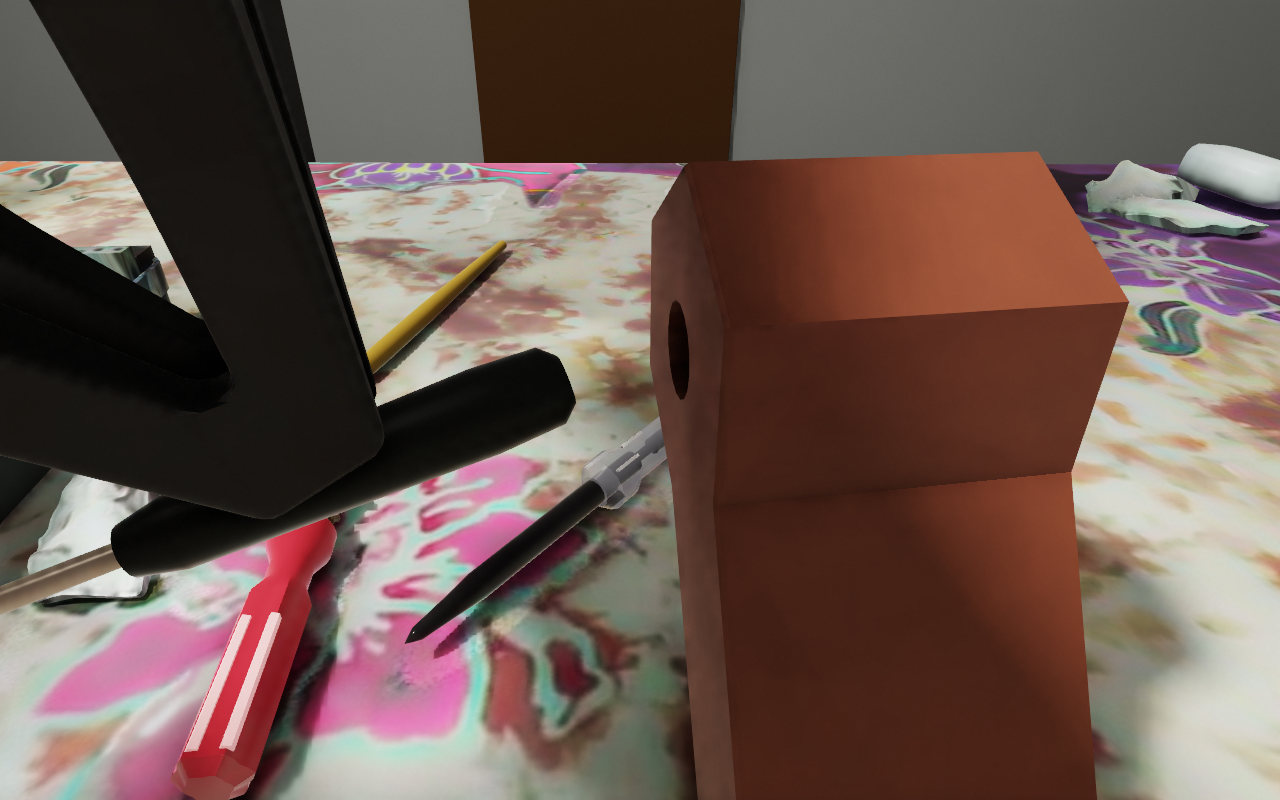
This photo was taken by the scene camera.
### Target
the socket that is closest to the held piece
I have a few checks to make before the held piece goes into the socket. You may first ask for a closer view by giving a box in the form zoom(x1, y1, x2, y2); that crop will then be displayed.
zoom(280, 90, 860, 670)
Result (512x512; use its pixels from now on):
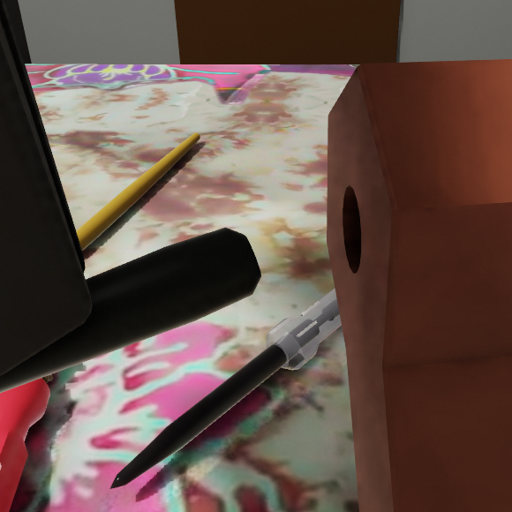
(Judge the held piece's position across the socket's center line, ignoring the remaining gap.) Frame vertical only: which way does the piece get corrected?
Toward the top
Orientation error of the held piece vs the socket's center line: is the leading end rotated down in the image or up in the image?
Up
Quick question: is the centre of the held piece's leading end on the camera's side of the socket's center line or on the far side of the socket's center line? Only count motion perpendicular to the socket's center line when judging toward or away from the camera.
Camera's side
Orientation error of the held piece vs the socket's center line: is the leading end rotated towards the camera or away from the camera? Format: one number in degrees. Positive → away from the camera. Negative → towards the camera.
4
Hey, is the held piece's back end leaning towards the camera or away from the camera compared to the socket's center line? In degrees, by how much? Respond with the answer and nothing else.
Towards, 4°
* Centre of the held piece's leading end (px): (252, 255)
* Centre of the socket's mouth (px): (351, 229)
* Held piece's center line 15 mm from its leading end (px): (143, 298)
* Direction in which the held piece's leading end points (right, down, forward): [0.91, -0.37, 0.19]
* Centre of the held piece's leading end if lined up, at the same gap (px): (248, 236)
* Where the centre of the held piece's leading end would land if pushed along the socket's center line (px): (365, 247)
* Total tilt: 17°
